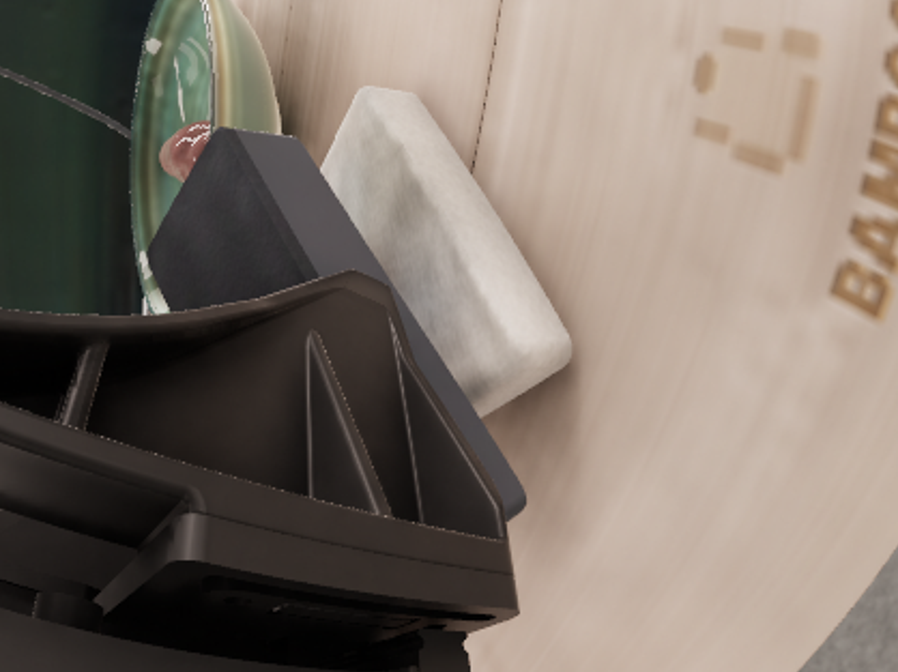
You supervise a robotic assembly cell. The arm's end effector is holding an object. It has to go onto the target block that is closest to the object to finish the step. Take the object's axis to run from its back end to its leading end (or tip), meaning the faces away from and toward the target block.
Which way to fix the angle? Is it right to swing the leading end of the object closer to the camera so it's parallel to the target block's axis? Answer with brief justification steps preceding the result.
Leading end at (339, 349)
10 mm back along its center line: (312, 354)
If it were straight, that would be at (306, 352)
The difference has a component of 4.6 px closer to the camera
At about 1.67 px/mm, that's 4.6 / 1.67 = 2.8 mm
Its back end leans asin(2.8 / 10) = 16° that way, so its leading end points farther from the camera
So: Yes

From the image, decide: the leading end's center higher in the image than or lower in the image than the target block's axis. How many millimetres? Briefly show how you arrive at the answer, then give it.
Leading end at (339, 349), target block at (378, 268)
Gap along the axis ≈ 18.8 mm
Pushed straight on, it lands at (395, 344)
Its miss has a component of 76.6 px down in the image
Scale that way ≈ 3.37 px/mm
Offset = 76.6 / 3.37 = 22.7 mm
So: Lower, 22.7 mm

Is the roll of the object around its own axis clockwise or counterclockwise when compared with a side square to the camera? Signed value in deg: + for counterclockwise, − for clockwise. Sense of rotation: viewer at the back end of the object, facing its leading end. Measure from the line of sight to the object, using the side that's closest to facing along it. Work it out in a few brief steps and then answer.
Across its leading end, its midline runs from (248, 193) to (450, 547)
Square to the camera, that would run from (298, 142) to (375, 557)
So it's rolled about 27° counterclockwise
So: 27

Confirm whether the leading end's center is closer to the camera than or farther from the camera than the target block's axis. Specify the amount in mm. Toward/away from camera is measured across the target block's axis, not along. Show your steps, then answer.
Leading end at (339, 349), target block at (378, 268)
Gap along the axis ≈ 18.8 mm
Pushed straight on, it lands at (395, 344)
Its miss has a component of 12.3 px closer to the camera
Scale that way ≈ 1.88 px/mm
Offset = 12.3 / 1.88 = 6.5 mm
So: Closer, 6.5 mm

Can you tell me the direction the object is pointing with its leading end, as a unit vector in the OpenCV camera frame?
[0.75, -0.11, 0.65]

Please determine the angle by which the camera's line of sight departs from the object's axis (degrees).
45 deg
